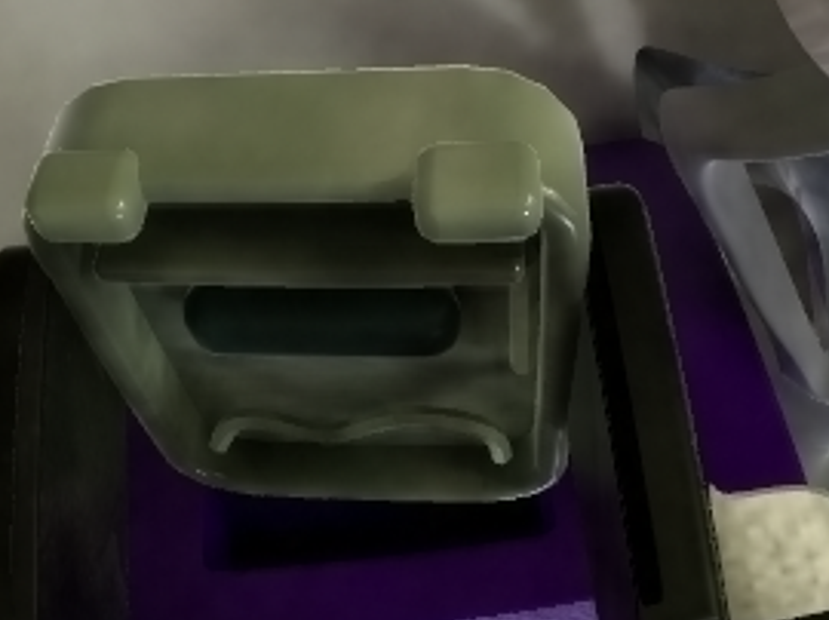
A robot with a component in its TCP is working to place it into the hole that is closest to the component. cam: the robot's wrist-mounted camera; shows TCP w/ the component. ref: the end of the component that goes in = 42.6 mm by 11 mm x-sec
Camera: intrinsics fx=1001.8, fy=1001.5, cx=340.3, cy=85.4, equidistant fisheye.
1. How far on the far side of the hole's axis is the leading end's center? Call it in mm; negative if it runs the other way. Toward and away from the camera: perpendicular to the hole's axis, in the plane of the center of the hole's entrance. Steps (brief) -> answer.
Leading end at (375, 460), hole at (374, 513)
Gap along the axis ≈ 14.3 mm
Pushed straight in, it lands at (387, 513)
Its miss has a component of 2.8 px towards the camera
Scale that way ≈ 7.03 px/mm
Offset = 2.8 / 7.03 = 0.4 mm
Answer: -0.4
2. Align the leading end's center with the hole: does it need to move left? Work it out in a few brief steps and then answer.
Leading end at (375, 460), hole at (374, 513)
Gap along the axis ≈ 14.3 mm
Pushed straight in, it lands at (387, 513)
Its miss has a component of 12.5 px right
Scale that way ≈ 8.04 px/mm
Offset = 12.5 / 8.04 = 1.6 mm
Answer: Yes
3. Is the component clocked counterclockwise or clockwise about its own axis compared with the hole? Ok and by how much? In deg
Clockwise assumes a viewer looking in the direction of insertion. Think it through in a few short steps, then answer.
Across its leading end, its midline runs from (230, 455) to (525, 460)
Matched to the hole, that would run from (229, 475) to (523, 439)
So it's rolled about 9° clockwise
Answer: Clockwise, 9°
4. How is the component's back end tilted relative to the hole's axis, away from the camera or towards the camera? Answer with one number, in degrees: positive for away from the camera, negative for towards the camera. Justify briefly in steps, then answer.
If it were straight, the component would be seen about 29° from end-on
It's seen about 25° from end-on
Its back end leans 29 - 25 = 4° towards the camera, so its leading end points away from the camera
Answer: -4
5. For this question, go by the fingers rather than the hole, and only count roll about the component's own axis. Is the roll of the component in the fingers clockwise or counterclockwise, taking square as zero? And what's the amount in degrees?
Clockwise, 9°
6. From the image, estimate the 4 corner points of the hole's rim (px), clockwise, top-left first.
(203, 487), (541, 447), (557, 532), (202, 572)
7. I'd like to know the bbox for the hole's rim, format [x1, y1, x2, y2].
[202, 447, 557, 572]
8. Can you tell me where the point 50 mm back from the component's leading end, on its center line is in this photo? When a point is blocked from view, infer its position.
(304, 175)
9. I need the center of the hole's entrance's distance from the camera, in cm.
12.8 cm
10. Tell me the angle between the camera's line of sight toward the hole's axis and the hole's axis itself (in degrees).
26°
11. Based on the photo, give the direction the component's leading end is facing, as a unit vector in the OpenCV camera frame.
[0.13, 0.71, 0.69]
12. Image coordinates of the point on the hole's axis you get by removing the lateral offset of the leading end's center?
(361, 460)
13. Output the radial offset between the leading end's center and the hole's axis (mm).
1.6 mm
